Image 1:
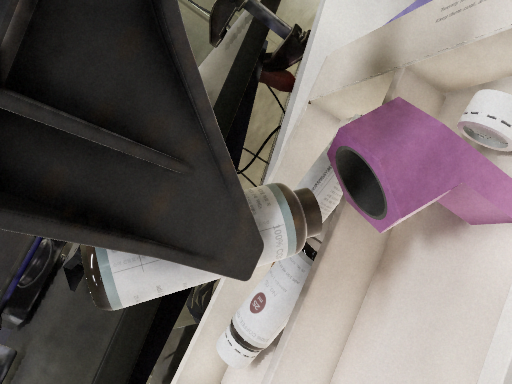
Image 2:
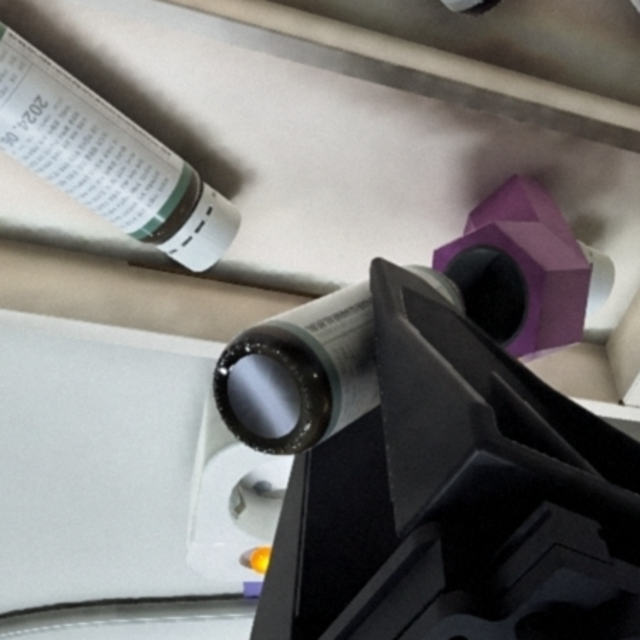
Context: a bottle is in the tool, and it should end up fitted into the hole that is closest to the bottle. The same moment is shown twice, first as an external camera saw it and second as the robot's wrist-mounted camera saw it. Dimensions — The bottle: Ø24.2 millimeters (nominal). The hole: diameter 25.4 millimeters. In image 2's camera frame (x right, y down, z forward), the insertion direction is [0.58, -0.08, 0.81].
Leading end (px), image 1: (311, 211)
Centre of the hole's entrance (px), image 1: (359, 183)
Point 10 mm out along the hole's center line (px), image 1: (335, 197)
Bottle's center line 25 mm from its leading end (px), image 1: (238, 231)
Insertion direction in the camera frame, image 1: [0.86, -0.47, 0.19]
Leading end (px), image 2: (435, 306)
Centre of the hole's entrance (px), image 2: (482, 299)
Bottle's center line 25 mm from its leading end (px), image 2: (385, 332)
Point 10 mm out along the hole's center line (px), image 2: (459, 301)
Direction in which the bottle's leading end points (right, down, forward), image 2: [0.42, -0.24, 0.88]
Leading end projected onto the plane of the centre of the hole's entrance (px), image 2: (481, 301)
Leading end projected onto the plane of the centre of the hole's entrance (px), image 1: (360, 183)

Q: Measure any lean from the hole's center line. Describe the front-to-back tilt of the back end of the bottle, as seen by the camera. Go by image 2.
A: Leaning toward the camera

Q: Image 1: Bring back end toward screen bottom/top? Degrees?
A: Toward screen bottom, 13°

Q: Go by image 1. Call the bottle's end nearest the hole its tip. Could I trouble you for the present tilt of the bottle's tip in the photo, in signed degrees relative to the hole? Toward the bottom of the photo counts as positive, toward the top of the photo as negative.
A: +13°
